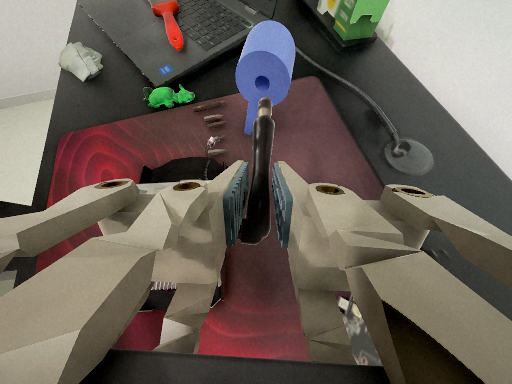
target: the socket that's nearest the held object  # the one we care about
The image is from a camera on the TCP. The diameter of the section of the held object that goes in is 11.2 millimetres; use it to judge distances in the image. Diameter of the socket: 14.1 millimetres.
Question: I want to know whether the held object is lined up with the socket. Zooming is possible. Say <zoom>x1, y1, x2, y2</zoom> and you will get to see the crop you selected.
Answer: <zoom>190, 20, 330, 160</zoom>
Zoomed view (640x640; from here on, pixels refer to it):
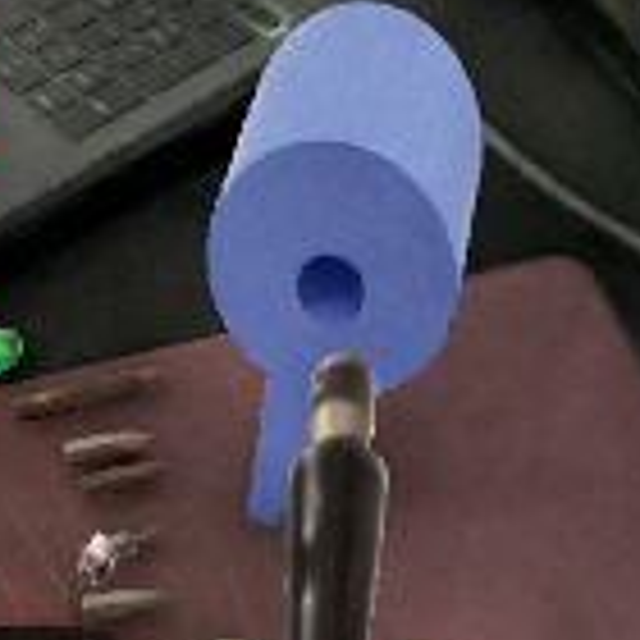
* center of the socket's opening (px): [330, 290]
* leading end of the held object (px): [344, 375]
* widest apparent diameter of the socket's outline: 73 px
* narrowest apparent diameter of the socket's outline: 66 px
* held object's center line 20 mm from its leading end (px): [337, 463]
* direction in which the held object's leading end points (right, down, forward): [0.08, -0.93, 0.35]
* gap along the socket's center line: 32.3 mm
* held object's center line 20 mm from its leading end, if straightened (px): [323, 464]
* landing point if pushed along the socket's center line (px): [373, 250]
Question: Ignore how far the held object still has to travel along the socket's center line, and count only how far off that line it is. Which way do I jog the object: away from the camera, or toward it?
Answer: away
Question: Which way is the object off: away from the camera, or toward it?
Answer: toward
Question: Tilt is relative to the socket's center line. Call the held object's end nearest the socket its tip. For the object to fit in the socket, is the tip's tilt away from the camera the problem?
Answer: Yes
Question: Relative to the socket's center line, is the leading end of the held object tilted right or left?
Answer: left
